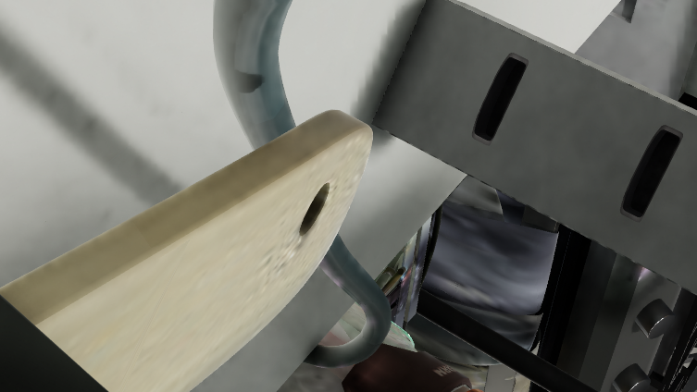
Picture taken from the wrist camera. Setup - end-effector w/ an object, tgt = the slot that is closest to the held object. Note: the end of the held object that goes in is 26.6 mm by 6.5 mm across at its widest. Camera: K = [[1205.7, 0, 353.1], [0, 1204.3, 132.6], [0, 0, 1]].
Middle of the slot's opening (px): (649,172)
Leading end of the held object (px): (337,186)
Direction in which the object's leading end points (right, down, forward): [0.35, -0.20, 0.91]
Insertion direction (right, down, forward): [0.42, 0.01, 0.91]
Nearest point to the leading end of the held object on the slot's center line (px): (332,205)
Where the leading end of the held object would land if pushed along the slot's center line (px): (651,164)
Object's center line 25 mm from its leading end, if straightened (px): (246,192)
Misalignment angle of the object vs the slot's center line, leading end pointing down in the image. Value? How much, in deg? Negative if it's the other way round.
-12
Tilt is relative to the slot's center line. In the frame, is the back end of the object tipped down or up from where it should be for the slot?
down
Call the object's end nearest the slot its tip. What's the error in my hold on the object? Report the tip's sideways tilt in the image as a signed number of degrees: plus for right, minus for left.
-3°
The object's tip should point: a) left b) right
b
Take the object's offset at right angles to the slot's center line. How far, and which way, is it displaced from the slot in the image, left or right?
1 mm right
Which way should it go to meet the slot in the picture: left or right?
Left
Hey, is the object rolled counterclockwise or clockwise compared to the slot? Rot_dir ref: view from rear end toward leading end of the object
Clockwise
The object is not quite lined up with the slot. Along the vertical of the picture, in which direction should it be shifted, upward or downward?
Downward
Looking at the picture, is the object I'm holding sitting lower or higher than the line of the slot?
higher
